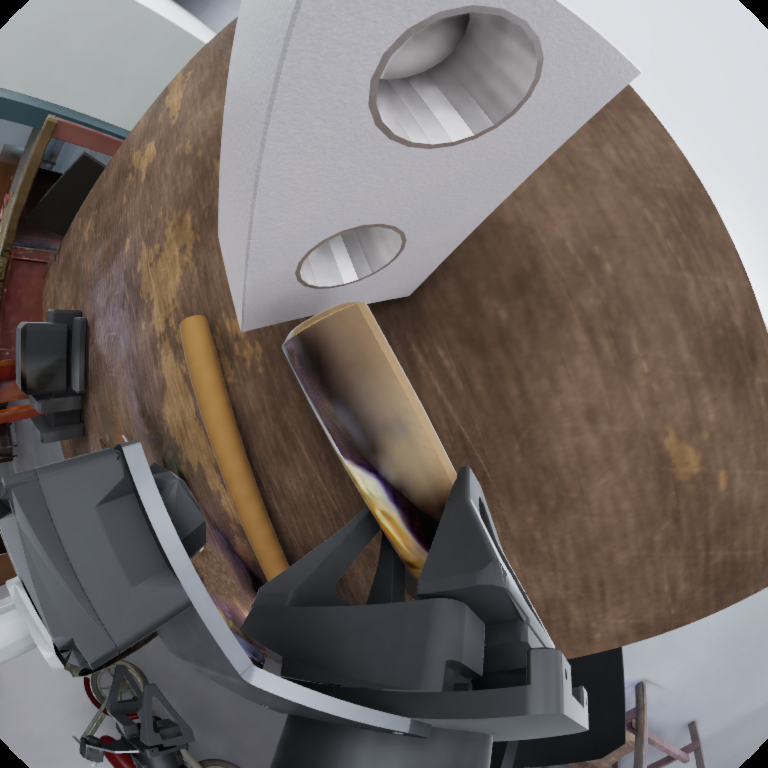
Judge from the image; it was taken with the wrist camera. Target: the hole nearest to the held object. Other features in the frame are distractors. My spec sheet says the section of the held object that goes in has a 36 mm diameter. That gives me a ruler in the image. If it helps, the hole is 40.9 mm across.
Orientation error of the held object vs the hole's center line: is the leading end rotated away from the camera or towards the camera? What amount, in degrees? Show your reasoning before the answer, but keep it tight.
If it were straight, the held object would be seen about 70° from end-on
It's seen about 82° from end-on
Its back end leans 82 - 70 = 12° away from the camera, so its leading end points towards the camera
So: 12° towards
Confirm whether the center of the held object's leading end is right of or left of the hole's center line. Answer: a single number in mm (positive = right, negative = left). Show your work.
Leading end at (320, 318), hole at (351, 259)
Gap along the axis ≈ 18.3 mm
Pushed straight in, it lands at (305, 276)
Its miss has a component of 49.2 px left
Scale that way ≈ 2.62 px/mm
Offset = 49.2 / 2.62 = 18.8 mm
So: -18.8
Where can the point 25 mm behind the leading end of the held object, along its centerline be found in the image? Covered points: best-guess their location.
(351, 378)
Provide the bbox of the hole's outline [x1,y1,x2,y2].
[300, 226, 401, 286]
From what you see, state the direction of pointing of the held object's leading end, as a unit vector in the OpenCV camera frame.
[-0.46, -0.88, -0.11]
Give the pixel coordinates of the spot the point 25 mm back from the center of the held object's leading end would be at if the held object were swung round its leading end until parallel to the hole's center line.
(342, 381)
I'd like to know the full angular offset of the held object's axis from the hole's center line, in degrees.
15
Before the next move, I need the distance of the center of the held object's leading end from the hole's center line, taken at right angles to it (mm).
18.8
